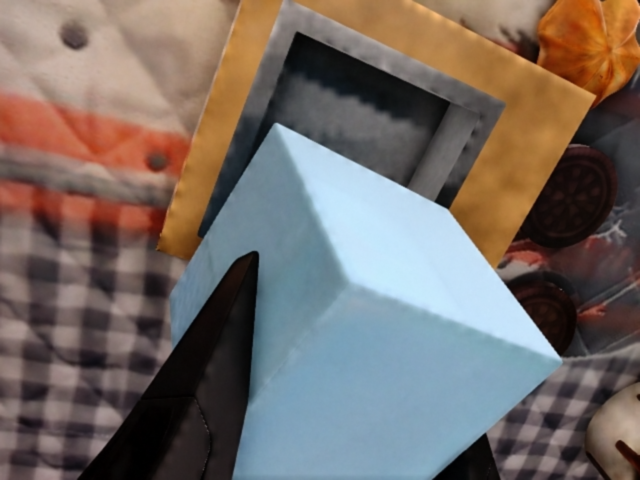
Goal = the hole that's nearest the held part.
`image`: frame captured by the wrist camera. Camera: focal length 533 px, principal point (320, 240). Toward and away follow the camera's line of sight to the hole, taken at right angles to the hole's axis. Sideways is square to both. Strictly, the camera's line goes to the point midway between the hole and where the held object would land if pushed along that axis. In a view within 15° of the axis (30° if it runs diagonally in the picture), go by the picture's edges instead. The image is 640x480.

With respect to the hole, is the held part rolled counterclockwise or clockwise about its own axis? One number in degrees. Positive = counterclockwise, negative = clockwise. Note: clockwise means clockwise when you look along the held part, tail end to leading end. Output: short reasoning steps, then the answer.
Across its leading end, its midline runs from (258, 321) to (370, 168)
Matched to the hole, that would run from (270, 323) to (358, 163)
So it's rolled about 8° clockwise
Final answer: -8

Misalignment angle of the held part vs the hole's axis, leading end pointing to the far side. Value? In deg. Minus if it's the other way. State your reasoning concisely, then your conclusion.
If it were straight, the held part would be seen about 26° from end-on
It's seen about 41° from end-on
Its tail end leans 41 - 26 = 15° to the far side, so its leading end points to the near side
Final answer: -15

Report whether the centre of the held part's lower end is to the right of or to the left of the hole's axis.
Left

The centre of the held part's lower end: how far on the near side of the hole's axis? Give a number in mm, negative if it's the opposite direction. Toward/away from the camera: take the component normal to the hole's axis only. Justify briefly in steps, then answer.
Leading end at (310, 250), hole at (350, 169)
Gap along the axis ≈ 15.2 mm
Pushed straight in, it lands at (303, 231)
Its miss has a component of 32.3 px to the far side
Scale that way ≈ 2.96 px/mm
Offset = 32.3 / 2.96 = 10.9 mm
Final answer: -10.9
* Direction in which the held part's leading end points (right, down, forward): [-0.25, -0.59, 0.77]
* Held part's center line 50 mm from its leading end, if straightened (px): (344, 349)
